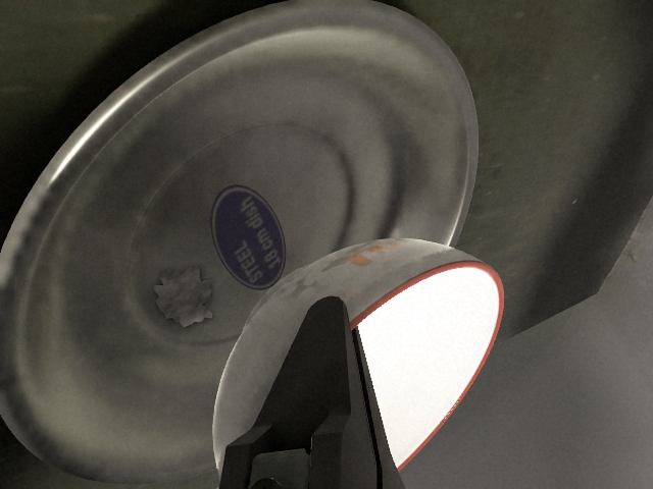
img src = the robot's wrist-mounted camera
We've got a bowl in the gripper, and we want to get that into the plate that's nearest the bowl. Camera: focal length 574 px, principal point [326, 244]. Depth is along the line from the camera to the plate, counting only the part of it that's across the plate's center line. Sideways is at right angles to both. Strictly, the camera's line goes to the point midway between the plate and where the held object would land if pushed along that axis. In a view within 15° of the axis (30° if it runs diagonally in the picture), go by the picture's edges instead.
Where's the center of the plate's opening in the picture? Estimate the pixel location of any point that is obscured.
[293, 283]
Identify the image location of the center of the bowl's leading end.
[298, 319]
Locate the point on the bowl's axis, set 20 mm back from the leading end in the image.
[342, 363]
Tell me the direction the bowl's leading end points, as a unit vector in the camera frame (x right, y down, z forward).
[-0.62, -0.52, 0.59]
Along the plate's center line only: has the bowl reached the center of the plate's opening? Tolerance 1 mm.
no
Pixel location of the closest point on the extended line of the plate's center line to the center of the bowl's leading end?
[312, 302]
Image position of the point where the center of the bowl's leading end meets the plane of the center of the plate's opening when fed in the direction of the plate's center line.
[279, 299]
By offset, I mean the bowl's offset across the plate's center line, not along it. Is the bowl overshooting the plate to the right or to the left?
left
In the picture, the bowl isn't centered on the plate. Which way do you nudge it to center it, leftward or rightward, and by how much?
Rightward, 6.2 mm
